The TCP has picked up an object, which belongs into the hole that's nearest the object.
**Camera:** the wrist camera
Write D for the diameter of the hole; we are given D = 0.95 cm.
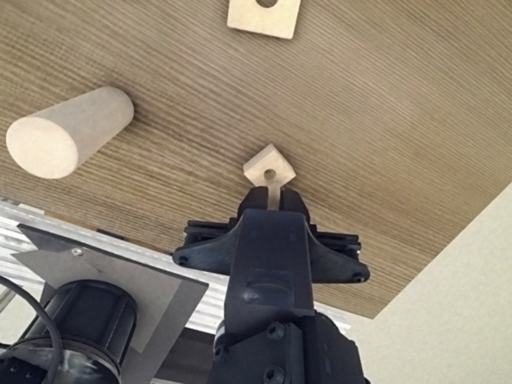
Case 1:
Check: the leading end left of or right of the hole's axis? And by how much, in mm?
Right, 1.1 mm

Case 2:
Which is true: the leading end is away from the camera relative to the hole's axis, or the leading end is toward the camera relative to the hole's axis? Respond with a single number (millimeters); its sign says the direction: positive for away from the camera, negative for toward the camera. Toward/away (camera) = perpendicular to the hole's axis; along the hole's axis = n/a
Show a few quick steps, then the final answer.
Leading end at (274, 184), hole at (269, 174)
Gap along the axis ≈ 1.7 mm
Pushed straight in, it lands at (274, 183)
Its miss has a component of 9.4 px away from the camera
Scale that way ≈ 1.12 px/mm
Offset = 9.4 / 1.12 = 8.4 mm
Answer: 8.4

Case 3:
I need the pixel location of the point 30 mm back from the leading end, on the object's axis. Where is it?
(273, 205)

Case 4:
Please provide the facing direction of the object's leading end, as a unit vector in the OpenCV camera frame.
[0.09, -0.52, 0.85]

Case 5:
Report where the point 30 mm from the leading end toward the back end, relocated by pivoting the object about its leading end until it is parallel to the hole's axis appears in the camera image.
(280, 203)

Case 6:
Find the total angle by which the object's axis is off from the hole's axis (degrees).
11°
